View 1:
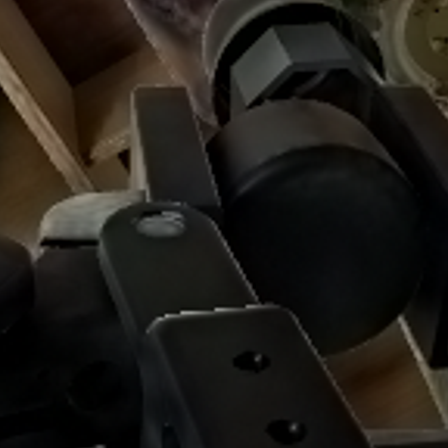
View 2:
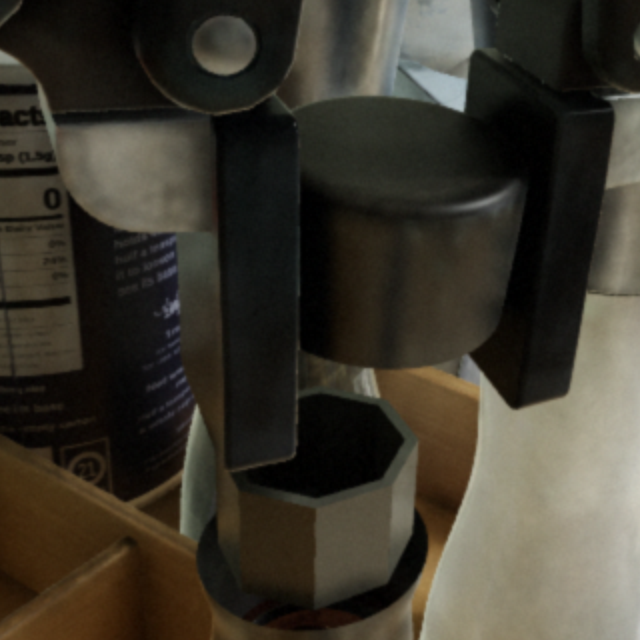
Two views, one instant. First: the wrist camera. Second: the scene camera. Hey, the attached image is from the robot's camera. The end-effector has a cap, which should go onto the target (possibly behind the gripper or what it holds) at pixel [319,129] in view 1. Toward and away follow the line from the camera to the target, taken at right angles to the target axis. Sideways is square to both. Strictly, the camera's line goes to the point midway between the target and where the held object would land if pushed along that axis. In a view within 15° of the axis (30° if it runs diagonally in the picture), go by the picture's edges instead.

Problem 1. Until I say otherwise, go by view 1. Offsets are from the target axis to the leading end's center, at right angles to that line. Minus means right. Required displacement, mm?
-8 mm
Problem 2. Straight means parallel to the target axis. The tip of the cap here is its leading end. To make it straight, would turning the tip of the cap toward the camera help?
Yes
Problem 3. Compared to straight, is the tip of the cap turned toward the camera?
No
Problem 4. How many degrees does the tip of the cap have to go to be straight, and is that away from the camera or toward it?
5°, toward the camera
